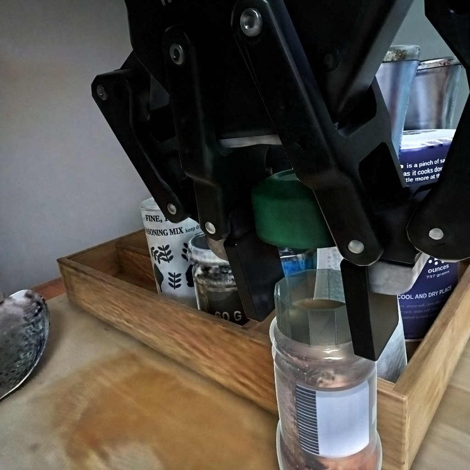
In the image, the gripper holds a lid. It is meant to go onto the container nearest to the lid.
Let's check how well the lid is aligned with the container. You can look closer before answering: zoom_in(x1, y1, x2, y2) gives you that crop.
zoom_in(230, 190, 420, 380)
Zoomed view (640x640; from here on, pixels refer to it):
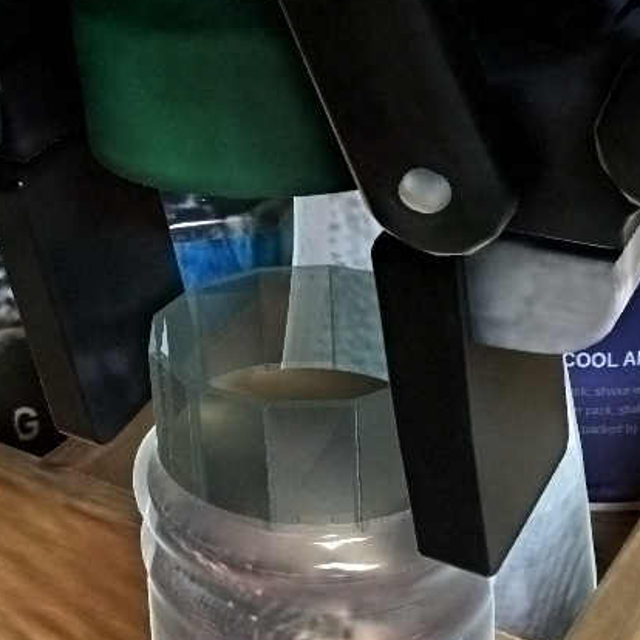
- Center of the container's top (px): (301,328)
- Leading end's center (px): (280,129)
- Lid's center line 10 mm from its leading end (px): (275,35)
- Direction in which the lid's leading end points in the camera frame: [0.12, 0.94, 0.31]
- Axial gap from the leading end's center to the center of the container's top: 24 mm
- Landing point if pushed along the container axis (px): (292,339)
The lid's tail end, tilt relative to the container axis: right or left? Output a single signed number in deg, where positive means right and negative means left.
0
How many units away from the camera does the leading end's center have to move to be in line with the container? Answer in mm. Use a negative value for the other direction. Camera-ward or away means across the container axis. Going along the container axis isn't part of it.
+2
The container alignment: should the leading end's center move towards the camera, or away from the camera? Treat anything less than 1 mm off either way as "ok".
Away
